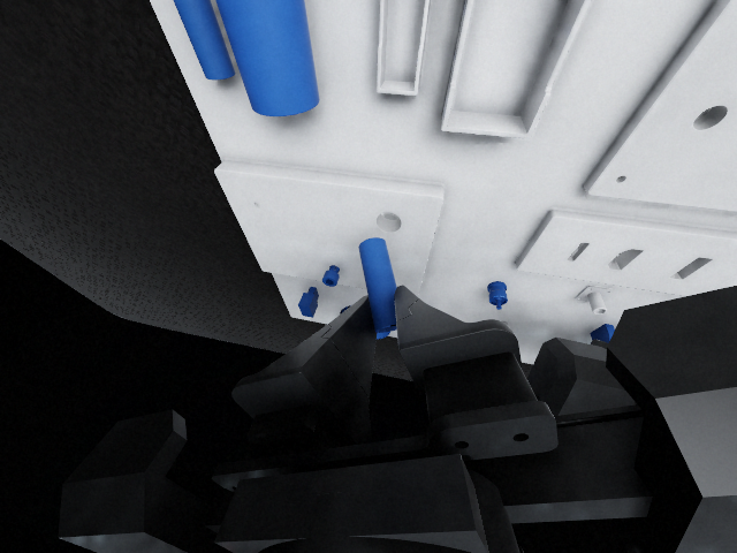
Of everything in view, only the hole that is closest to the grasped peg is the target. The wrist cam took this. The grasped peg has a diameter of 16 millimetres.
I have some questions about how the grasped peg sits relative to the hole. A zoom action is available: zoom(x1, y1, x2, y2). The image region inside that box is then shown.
zoom(300, 150, 500, 350)
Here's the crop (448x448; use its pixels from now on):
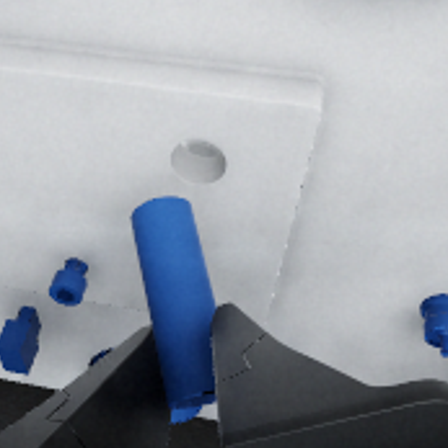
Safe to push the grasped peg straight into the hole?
Not yet. Tilt the grasped peg's rear end 25.0 degrees left and 14.5 degrees to the near side, pivoting on its leading end. Move the grasped peg 6.4 mm right and 8.0 mm to the far side. Then guide it straight in.
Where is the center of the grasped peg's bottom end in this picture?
(160, 211)
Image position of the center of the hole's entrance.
(198, 163)
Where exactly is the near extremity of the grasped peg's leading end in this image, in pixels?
(167, 194)
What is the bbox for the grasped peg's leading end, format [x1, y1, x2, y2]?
[130, 194, 191, 226]
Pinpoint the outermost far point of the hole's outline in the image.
(192, 183)
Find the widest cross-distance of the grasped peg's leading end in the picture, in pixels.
63
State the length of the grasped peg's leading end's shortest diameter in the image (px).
29
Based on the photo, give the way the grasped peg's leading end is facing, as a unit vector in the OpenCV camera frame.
[-0.19, -0.91, 0.36]
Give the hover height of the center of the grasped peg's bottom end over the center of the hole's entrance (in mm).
31.2
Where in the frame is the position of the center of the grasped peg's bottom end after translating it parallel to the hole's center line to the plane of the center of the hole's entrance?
(182, 136)
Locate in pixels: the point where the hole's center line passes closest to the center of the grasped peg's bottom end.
(179, 238)
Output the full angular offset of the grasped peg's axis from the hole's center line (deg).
28.7
